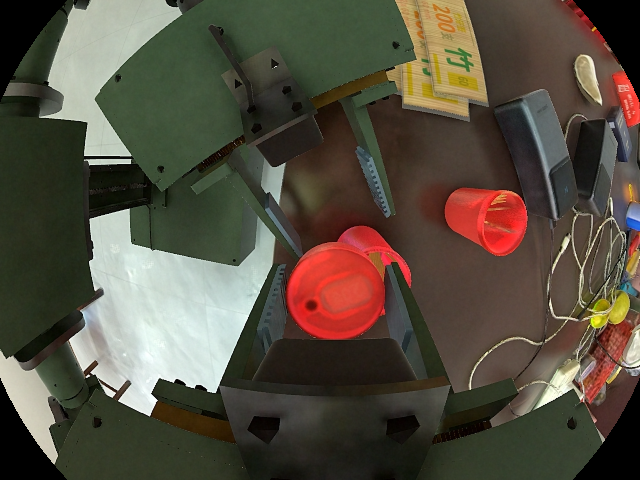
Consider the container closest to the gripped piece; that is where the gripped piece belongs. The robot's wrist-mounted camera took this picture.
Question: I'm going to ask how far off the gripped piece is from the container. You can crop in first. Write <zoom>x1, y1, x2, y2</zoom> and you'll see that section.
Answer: <zoom>220, 140, 480, 400</zoom>
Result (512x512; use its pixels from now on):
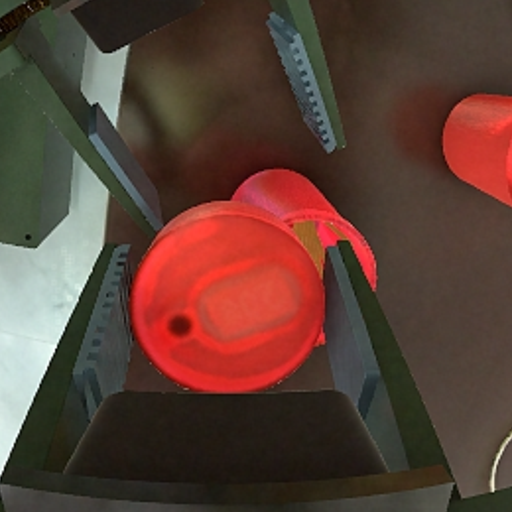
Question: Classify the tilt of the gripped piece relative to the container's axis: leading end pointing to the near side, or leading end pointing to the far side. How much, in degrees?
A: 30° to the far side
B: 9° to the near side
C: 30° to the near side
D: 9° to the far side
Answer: D
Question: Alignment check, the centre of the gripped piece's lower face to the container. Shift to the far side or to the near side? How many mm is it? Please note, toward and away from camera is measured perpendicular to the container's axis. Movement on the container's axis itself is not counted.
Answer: far side, 11.4 mm
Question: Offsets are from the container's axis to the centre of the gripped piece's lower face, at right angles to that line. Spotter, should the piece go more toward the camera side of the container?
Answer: No
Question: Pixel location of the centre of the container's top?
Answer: (306, 286)
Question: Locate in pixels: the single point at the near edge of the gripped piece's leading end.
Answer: (203, 203)
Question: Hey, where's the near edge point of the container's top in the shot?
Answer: (291, 217)
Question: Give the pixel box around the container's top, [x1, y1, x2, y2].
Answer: [233, 216, 377, 348]
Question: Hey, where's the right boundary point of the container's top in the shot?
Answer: (376, 266)
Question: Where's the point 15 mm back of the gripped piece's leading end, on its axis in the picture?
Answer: (226, 302)
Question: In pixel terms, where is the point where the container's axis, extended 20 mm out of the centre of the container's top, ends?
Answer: (319, 316)
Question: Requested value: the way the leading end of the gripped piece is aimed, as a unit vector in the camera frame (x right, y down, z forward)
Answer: [0.06, -0.11, 0.99]
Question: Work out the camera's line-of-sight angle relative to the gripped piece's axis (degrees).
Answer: 17°
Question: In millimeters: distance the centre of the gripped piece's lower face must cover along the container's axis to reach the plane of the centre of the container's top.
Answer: 8.5 mm
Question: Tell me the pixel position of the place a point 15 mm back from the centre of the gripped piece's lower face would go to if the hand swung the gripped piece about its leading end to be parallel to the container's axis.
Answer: (228, 310)
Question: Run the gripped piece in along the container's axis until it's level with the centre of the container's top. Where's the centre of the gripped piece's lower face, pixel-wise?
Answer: (226, 274)
